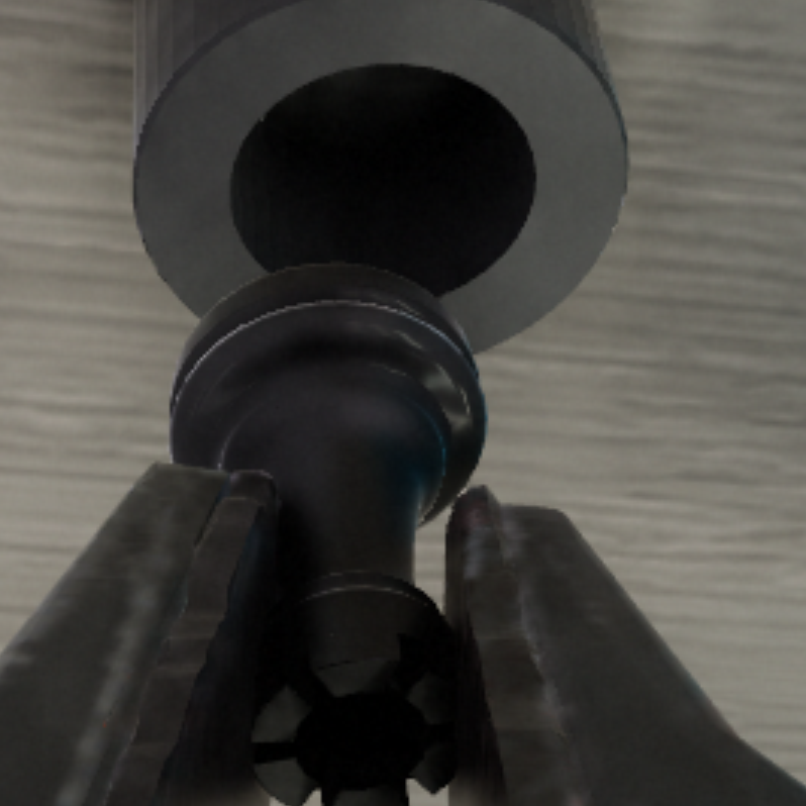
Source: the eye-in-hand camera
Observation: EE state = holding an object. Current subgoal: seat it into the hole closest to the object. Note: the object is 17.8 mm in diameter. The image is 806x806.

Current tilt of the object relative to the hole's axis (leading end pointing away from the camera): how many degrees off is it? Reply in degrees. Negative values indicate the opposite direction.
2

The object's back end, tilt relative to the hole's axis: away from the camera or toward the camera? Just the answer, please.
toward

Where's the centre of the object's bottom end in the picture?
[323, 378]

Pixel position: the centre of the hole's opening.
[383, 189]

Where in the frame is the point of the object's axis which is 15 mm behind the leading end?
[342, 564]

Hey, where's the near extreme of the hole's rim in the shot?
[372, 64]

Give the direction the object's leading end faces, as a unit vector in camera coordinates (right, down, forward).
[-0.12, -0.49, 0.86]

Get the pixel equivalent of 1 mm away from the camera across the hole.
12.6

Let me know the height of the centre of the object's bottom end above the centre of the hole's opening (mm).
16.6

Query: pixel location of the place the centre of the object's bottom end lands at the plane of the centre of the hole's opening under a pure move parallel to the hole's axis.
[309, 197]
